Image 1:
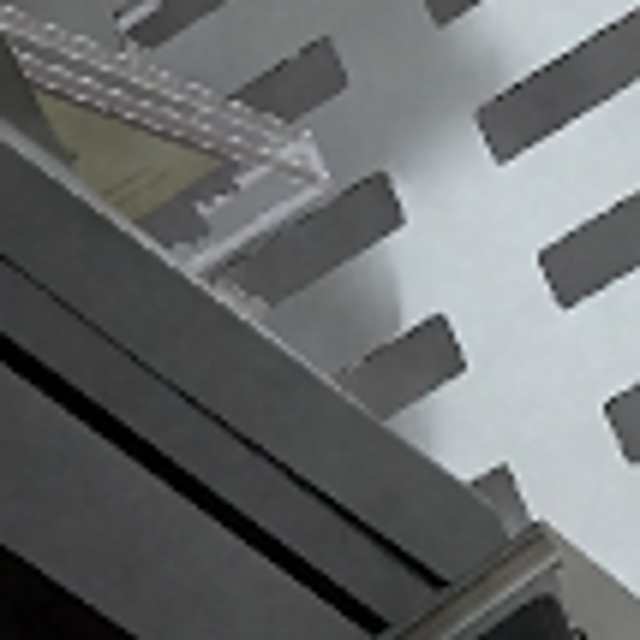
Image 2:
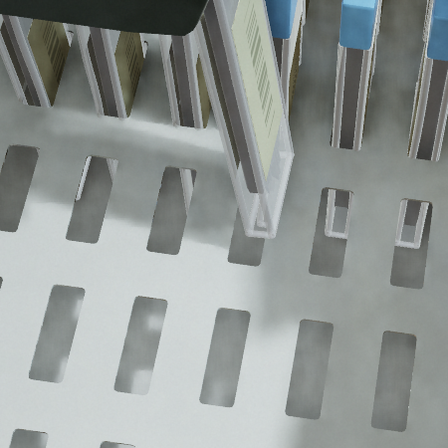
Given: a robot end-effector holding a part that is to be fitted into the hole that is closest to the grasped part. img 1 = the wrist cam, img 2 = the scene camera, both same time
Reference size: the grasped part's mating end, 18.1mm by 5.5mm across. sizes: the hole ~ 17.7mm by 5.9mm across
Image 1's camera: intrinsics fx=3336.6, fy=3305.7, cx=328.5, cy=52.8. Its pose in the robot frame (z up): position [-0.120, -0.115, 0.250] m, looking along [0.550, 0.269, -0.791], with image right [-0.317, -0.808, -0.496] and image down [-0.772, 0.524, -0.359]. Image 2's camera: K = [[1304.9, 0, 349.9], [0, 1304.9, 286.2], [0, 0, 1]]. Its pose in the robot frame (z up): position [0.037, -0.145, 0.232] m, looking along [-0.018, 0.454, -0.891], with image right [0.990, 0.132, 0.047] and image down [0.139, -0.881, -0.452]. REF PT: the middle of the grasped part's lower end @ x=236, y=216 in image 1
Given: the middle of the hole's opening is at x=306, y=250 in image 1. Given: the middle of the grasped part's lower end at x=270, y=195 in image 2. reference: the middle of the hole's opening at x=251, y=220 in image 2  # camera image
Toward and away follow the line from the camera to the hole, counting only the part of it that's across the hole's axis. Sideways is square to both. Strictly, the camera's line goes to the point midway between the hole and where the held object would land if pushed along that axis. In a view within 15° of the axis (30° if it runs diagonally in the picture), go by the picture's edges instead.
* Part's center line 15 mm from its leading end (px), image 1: x=134, y=179
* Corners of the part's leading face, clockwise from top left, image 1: x=137, y=244, x=314, y=131, x=339, y=187, x=160, y=300
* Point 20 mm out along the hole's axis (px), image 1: x=173, y=168
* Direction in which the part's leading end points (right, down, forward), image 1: [0.49, 0.23, 0.84]
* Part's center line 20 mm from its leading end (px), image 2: x=254, y=123
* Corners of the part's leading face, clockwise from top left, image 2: x=265, y=151, x=295, y=154, x=276, y=241, x=244, y=238
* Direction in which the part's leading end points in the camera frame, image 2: [0.08, 0.51, 0.86]
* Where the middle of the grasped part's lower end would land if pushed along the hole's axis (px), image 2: x=270, y=210
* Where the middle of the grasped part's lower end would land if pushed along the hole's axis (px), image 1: x=270, y=236

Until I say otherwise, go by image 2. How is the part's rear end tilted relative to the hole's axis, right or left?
Left

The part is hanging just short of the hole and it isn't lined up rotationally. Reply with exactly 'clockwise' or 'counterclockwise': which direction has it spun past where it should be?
clockwise

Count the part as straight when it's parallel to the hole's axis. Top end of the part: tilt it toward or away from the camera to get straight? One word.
toward

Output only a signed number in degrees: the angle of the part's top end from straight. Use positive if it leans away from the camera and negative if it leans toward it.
4

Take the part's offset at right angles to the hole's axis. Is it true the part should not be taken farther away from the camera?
Yes

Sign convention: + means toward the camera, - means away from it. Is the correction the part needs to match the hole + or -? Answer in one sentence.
The correction is +.
